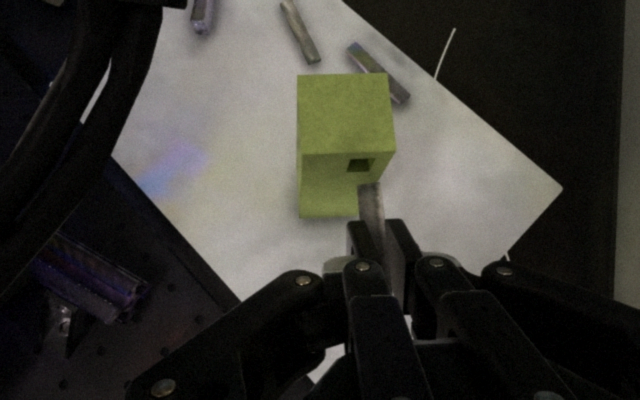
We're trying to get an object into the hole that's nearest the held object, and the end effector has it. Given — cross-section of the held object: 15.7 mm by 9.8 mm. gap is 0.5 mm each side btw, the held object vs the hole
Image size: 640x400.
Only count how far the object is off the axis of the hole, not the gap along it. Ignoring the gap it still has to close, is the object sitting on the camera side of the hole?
No
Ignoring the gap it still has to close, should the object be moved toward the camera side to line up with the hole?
Yes
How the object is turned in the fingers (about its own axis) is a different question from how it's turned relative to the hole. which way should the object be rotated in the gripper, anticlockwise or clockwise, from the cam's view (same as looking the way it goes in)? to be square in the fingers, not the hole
clockwise
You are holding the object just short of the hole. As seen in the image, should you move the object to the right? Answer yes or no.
No
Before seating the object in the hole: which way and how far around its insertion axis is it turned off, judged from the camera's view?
counterclockwise 15°
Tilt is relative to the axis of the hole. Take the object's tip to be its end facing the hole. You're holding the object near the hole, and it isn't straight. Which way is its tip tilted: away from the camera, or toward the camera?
away
